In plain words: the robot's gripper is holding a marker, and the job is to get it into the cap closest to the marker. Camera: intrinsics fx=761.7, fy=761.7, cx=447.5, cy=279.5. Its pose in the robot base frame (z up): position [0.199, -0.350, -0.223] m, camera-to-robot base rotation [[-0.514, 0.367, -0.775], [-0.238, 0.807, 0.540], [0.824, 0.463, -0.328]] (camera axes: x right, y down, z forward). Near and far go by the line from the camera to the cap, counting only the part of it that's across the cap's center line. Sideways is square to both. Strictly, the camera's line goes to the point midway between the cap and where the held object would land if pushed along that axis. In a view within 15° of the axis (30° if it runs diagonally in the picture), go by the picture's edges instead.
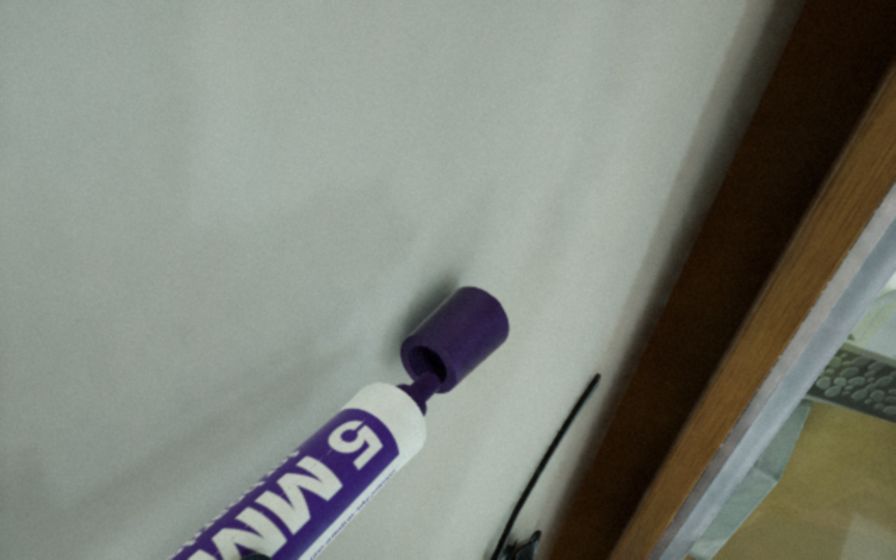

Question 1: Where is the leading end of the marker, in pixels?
(435, 377)
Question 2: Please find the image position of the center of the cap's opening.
(427, 365)
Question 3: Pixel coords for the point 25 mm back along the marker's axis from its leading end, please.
(375, 434)
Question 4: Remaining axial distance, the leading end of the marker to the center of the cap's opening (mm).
7.9 mm
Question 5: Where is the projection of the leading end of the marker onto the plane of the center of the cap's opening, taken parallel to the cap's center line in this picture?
(454, 358)
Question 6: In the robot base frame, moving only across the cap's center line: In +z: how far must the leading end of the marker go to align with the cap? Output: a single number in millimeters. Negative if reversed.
-6.4
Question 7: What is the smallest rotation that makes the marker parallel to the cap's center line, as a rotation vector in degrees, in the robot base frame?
[0, 3, 10]
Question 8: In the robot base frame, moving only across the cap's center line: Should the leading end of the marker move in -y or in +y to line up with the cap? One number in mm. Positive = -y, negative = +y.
-6.9
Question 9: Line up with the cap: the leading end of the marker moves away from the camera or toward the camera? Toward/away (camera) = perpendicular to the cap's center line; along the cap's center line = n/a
away
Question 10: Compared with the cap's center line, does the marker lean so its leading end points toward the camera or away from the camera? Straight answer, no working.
away
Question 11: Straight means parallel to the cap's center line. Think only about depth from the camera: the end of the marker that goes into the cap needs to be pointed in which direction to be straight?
Toward the camera
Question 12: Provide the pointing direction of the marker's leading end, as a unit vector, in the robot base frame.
[-1.00, 0.05, -0.05]
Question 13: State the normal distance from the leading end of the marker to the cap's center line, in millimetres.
9.5
